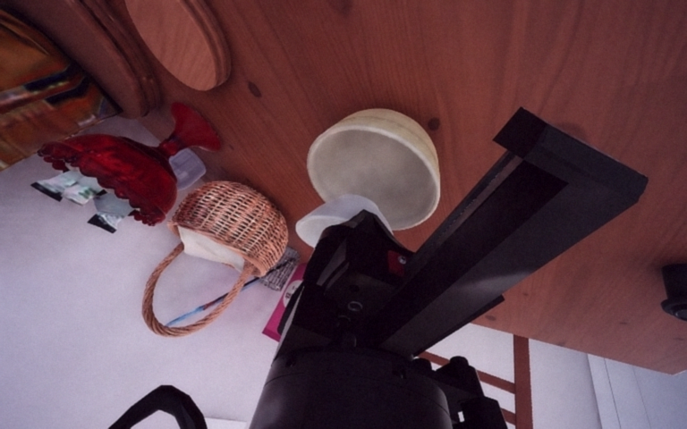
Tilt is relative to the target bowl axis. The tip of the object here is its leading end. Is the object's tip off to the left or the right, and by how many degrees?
The left, 8°

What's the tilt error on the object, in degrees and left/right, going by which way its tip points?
8° left

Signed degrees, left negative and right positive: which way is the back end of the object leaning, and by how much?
+8°

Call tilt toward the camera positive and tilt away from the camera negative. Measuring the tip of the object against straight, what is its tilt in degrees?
+4°

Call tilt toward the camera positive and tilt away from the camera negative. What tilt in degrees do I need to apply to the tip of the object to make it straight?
-4°

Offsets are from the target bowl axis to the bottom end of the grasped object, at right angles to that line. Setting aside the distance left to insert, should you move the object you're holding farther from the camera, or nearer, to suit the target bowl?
Nearer

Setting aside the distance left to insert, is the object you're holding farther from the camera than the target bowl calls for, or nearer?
Farther

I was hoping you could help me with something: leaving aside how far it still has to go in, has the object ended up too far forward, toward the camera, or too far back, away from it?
back
